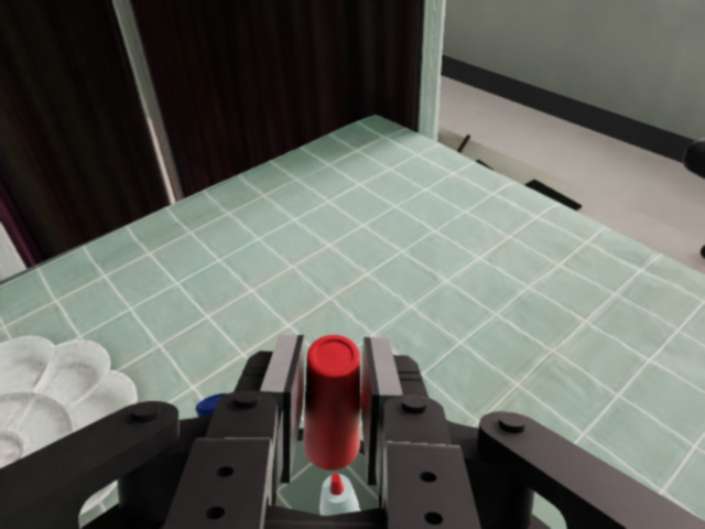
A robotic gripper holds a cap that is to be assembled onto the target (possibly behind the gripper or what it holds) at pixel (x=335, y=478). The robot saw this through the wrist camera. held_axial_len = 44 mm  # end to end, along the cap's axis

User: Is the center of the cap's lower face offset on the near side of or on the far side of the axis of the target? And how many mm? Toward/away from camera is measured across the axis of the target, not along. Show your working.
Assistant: Lower end at (331, 443), target at (335, 478)
Gap along the axis ≈ 21.1 mm
Pushed straight on, it lands at (335, 477)
Its miss has a component of 0.0 px to the far side
Scale that way ≈ 2.88 px/mm
Offset = 0.0 / 2.88 = 0.0 mm
Answer: 0.0 mm
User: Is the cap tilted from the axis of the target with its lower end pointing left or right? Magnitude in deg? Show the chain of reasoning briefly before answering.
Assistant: Lower end at (331, 443)
30 mm back along its center line: (332, 387)
If it were straight, that would be at (324, 383)
The difference has a component of 8.4 px right
At about 3.76 px/mm, that's 8.4 / 3.76 = 2.2 mm
Its top leans asin(2.2 / 30) = 4° that way, so its lower end points left
Answer: left, 4°
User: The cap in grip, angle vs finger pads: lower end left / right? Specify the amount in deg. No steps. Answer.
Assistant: 0°
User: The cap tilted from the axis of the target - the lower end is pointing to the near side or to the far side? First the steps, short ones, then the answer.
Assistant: If it were straight, the cap would be seen about 31° from end-on
It's seen about 29° from end-on
Its top leans 31 - 29 = 2° to the near side, so its lower end points to the far side
Answer: far side
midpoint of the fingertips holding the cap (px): (332, 379)
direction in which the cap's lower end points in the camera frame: [-0.04, 0.72, 0.69]
